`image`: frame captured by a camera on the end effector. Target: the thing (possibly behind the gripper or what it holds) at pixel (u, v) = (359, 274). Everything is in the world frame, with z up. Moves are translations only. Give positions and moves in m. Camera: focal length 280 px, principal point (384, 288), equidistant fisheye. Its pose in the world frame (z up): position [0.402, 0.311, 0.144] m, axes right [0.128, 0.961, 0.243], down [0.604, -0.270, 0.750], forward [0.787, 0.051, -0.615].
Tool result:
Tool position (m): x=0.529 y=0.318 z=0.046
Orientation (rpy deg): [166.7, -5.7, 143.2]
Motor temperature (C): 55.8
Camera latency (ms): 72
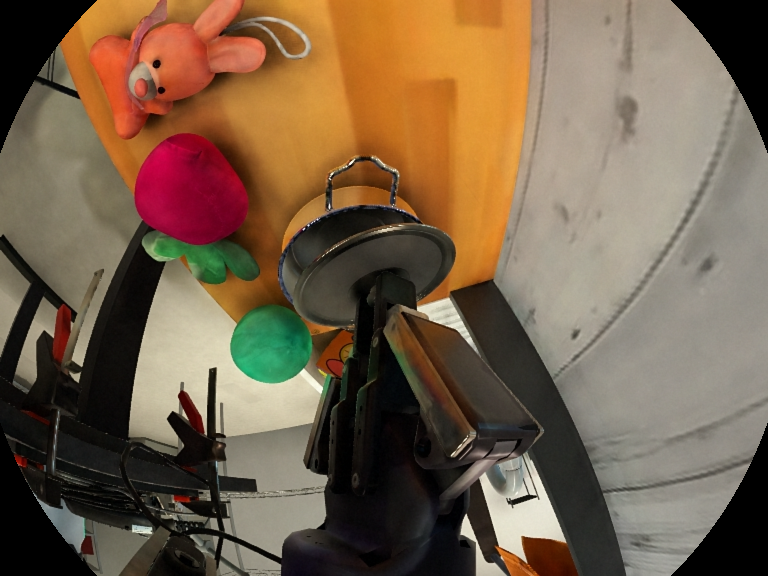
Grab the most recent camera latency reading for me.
72 ms

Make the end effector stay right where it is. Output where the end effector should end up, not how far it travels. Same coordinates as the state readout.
x=0.529 y=0.318 z=0.046

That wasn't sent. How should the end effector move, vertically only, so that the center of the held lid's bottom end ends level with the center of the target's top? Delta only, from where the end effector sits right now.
x=0.000 y=0.000 z=-0.012
